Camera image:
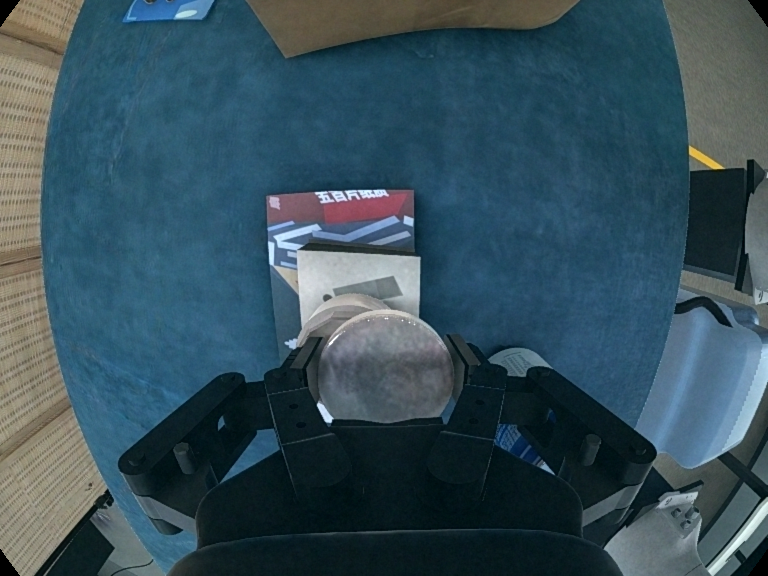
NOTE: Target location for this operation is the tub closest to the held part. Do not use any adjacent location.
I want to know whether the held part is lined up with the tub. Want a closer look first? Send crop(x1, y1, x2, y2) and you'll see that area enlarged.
crop(240, 230, 570, 560)
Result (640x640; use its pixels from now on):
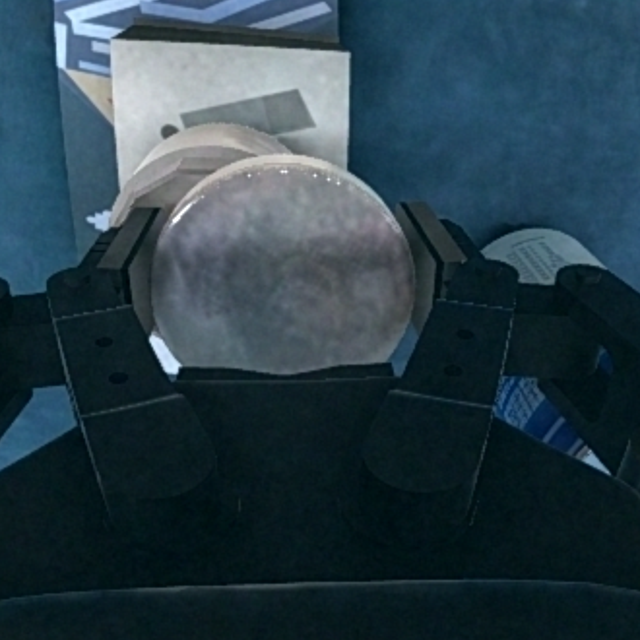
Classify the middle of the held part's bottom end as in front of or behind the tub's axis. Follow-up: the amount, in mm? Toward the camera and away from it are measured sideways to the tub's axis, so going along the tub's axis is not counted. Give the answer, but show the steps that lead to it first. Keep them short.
Leading end at (281, 275), tub at (209, 269)
Gap along the axis ≈ 4.6 mm
Pushed straight on, it lands at (281, 267)
Its miss has a component of 11.0 px toward the viewer
Scale that way ≈ 3.69 px/mm
Offset = 11.0 / 3.69 = 3.0 mm
So: 3.0 mm in front
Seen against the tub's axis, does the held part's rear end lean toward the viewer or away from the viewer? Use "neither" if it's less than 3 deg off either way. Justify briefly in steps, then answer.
If it were straight, the held part would be seen about 27° from end-on
It's seen about 22° from end-on
Its rear end leans 27 - 22 = 5° toward the viewer, so its leading end points away from the viewer
So: toward
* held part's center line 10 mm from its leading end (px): (282, 292)
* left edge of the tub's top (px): (104, 253)
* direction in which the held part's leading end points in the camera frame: [-0.01, -0.12, 0.99]
